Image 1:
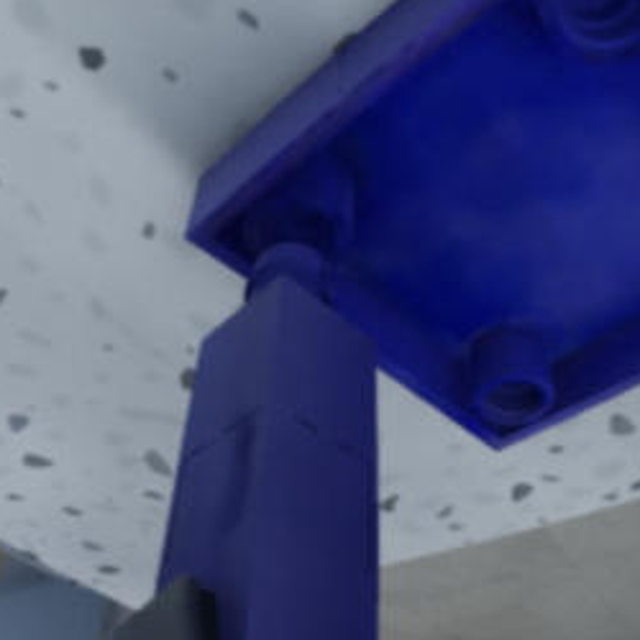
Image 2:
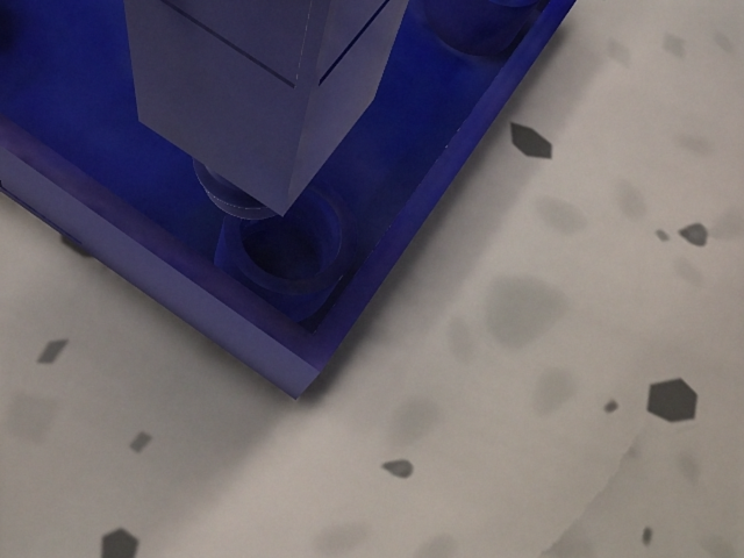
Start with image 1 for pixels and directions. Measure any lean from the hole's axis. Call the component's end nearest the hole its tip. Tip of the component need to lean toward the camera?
Yes

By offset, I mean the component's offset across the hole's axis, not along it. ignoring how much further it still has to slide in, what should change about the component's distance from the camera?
make it farther

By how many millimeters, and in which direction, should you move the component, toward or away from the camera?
13.5 mm away from the camera
